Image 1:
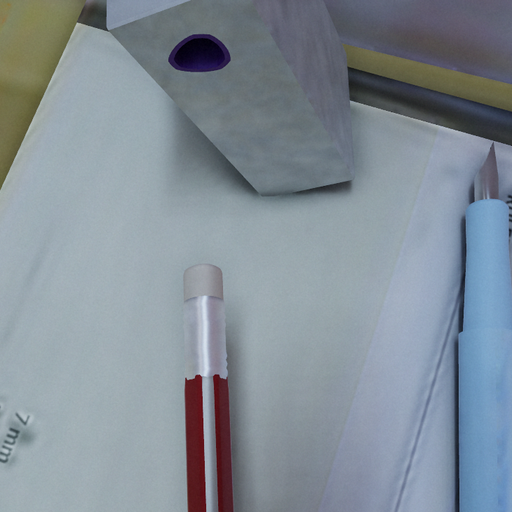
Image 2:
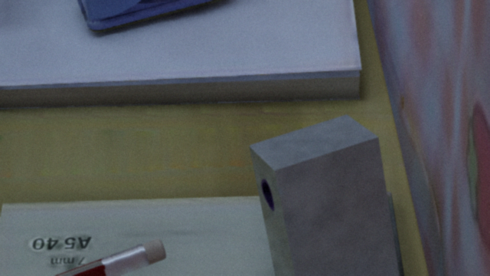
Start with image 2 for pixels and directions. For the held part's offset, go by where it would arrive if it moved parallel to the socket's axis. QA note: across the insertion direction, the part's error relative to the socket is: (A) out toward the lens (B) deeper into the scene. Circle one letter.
B

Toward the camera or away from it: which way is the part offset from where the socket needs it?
Away

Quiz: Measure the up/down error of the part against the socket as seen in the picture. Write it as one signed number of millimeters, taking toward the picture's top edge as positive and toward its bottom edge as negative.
-5.4 mm

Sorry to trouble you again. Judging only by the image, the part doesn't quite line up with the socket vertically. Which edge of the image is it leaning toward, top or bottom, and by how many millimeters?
Bottom, 5.4 mm

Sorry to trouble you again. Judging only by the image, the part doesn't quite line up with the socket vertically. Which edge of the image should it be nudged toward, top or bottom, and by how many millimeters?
Top, 5.4 mm

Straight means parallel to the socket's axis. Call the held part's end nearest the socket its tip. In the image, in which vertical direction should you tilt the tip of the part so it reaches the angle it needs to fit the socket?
Down

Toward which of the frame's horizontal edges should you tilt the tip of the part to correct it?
Toward the bottom edge

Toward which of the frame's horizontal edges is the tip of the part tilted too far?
Toward the top edge
